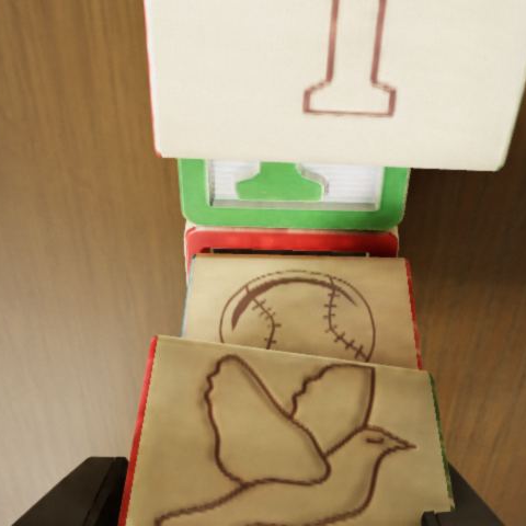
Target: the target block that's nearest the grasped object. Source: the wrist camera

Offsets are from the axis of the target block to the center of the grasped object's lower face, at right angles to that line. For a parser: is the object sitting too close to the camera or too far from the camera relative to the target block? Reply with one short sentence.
It is too far from the camera.
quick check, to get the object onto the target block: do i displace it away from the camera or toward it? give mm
toward the camera, 19.6 mm
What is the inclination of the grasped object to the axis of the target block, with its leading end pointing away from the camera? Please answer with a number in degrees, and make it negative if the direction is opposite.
+5
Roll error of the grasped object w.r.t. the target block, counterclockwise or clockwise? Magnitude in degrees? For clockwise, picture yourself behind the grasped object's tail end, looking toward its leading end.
9 degrees clockwise
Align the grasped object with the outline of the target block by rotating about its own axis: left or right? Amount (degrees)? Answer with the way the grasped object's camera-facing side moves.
9 degrees left
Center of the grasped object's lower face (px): [271, 433]
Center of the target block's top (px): [295, 140]
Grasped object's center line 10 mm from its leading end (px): [269, 506]
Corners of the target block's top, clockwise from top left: [165, 28], [433, 36], [402, 233], [180, 227]
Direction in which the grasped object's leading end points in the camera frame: [0.01, -0.63, 0.77]
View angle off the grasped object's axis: 50 degrees
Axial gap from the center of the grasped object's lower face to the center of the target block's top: 30.5 mm
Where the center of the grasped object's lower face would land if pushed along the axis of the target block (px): [276, 253]
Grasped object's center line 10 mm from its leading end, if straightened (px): [269, 510]
